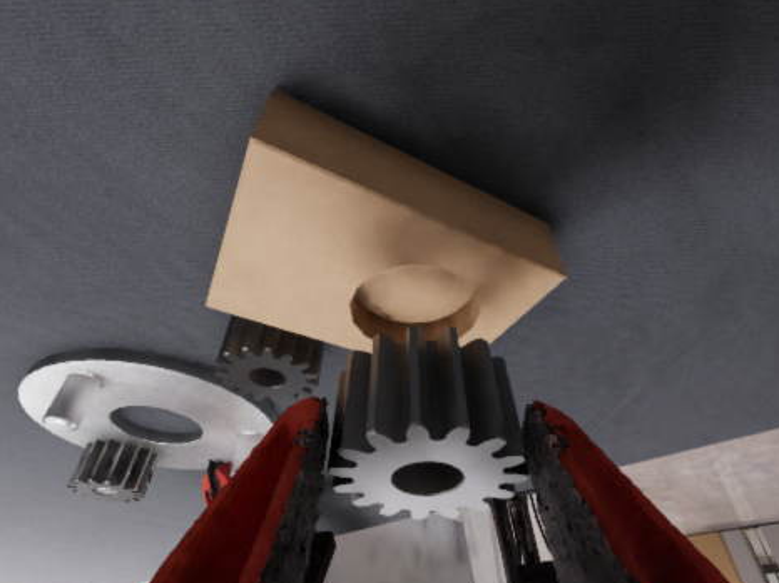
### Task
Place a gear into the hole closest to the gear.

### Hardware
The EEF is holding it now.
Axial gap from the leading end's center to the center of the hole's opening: 36.7 mm
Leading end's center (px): (423, 382)
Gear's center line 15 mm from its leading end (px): (425, 435)
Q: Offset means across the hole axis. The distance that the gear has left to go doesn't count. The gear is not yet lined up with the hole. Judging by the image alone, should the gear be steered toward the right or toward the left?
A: Toward the left
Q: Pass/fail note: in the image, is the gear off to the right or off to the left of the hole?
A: Off to the right
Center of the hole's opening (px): (415, 312)
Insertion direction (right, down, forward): [0.01, -0.76, 0.65]
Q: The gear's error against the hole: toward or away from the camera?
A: Toward
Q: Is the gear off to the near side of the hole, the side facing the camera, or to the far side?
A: near
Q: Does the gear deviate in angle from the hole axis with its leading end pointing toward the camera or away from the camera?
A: Away
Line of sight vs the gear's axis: 52°
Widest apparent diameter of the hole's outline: 130 px
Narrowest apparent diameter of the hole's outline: 85 px
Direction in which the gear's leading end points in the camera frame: [0.01, -0.68, 0.73]
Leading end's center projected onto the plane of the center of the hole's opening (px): (419, 280)
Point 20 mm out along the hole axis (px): (416, 361)
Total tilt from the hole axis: 6°
